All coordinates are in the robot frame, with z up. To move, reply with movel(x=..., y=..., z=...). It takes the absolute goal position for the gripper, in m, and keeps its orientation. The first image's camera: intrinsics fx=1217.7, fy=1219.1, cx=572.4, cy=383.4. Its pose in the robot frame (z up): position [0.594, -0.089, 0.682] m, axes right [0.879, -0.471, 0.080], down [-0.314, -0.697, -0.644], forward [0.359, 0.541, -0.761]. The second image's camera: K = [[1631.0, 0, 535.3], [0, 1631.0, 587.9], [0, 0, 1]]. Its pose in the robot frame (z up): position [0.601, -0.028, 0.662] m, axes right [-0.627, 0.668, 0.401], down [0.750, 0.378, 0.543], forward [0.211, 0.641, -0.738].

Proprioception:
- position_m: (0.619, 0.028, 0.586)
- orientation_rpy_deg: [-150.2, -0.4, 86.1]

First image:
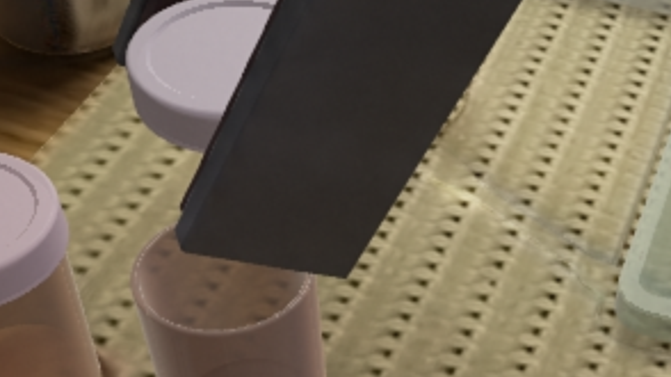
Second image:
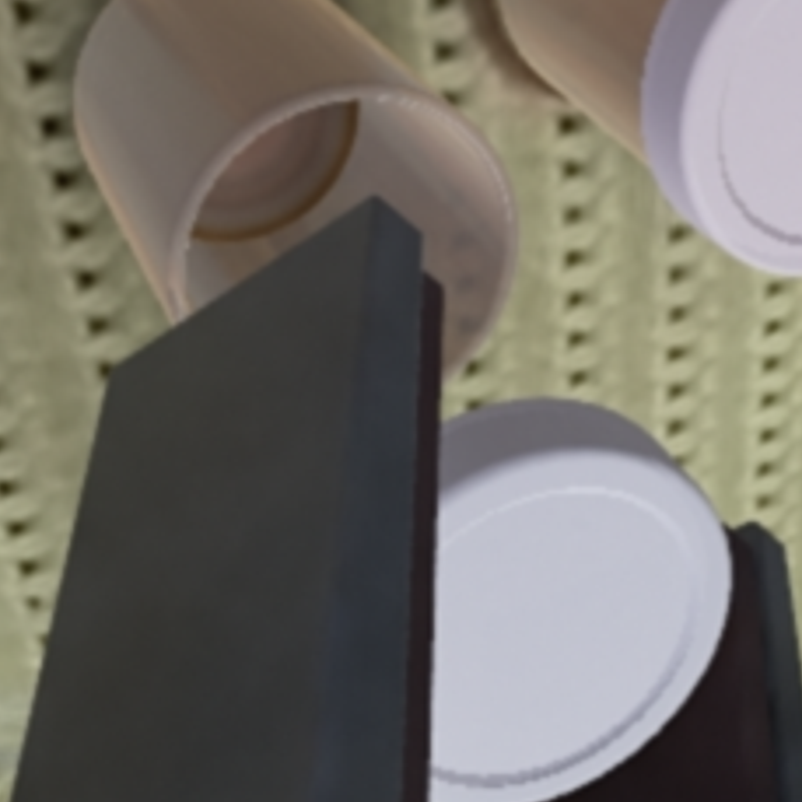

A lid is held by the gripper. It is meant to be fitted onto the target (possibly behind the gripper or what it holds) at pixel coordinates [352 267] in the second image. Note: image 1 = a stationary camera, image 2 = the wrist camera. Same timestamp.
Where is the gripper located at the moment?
(0.619, 0.028, 0.586)
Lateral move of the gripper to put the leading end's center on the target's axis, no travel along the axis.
movel(x=0.611, y=0.018, z=0.586)
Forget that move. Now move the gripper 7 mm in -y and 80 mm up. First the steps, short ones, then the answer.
Now at (0.619, 0.028, 0.586)
Move by (0.000, -0.007, 0.080)
x: 0.619 + 0.000 = 0.619
y: 0.028 - 0.007 = 0.021
z: 0.586 + 0.080 = 0.666
=> movel(x=0.619, y=0.021, z=0.666)
